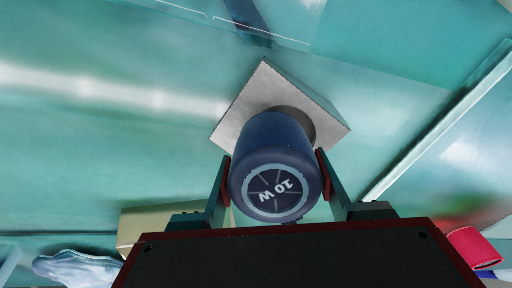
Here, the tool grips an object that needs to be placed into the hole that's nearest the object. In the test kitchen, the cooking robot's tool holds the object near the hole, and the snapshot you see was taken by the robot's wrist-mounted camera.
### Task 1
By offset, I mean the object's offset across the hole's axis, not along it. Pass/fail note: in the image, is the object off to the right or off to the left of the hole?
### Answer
Off to the left
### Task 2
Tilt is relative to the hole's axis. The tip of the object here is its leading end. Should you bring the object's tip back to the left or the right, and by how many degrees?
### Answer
The right, 8°
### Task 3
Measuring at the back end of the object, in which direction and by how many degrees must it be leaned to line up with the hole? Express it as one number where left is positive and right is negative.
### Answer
+8°
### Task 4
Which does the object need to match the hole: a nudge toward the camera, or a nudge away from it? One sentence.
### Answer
It needs a nudge toward the camera.
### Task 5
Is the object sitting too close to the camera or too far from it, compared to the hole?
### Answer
Too far
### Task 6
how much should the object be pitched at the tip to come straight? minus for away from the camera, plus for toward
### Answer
+2°
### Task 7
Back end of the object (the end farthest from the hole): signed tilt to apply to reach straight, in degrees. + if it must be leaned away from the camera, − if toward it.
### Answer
2°
